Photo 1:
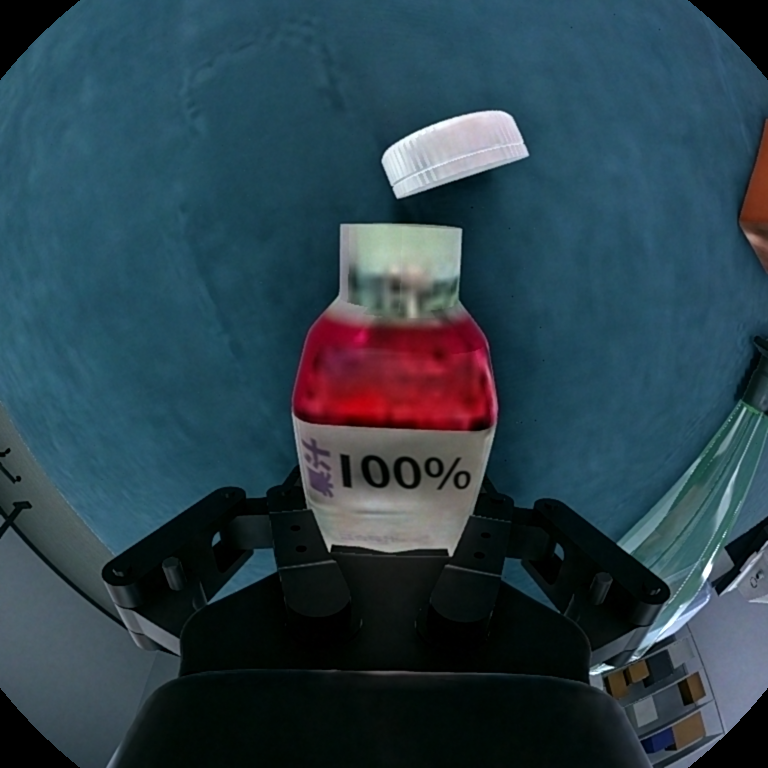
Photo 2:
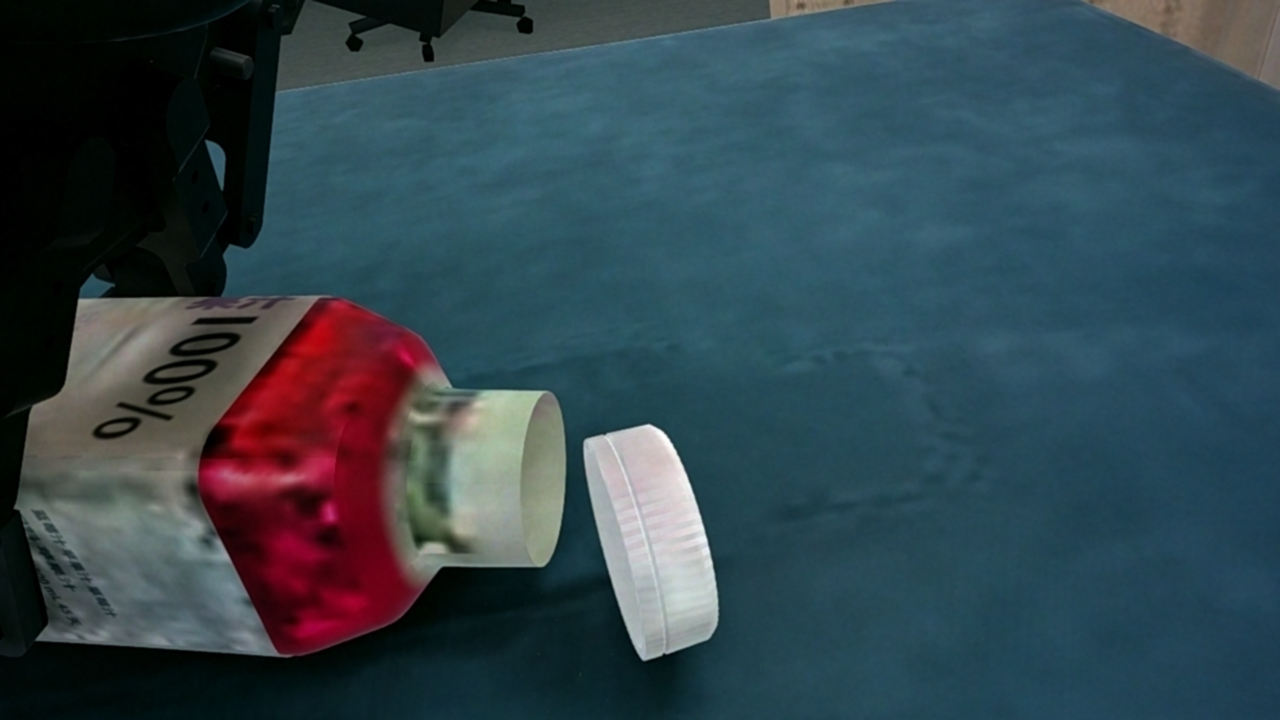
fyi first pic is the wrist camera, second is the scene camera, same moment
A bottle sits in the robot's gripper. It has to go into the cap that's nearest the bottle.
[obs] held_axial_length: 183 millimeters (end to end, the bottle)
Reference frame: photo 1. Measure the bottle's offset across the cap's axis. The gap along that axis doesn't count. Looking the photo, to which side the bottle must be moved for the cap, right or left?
Right
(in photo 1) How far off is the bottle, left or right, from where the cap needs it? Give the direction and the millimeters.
21.1 mm left
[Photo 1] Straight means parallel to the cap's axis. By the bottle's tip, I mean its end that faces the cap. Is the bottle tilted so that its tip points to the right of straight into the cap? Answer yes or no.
yes
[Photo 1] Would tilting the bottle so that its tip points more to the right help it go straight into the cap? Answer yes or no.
no
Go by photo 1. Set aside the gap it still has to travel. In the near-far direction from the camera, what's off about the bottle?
It's too near the camera.
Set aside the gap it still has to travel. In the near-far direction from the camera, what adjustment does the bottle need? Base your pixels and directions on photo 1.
Move it farther from the camera.
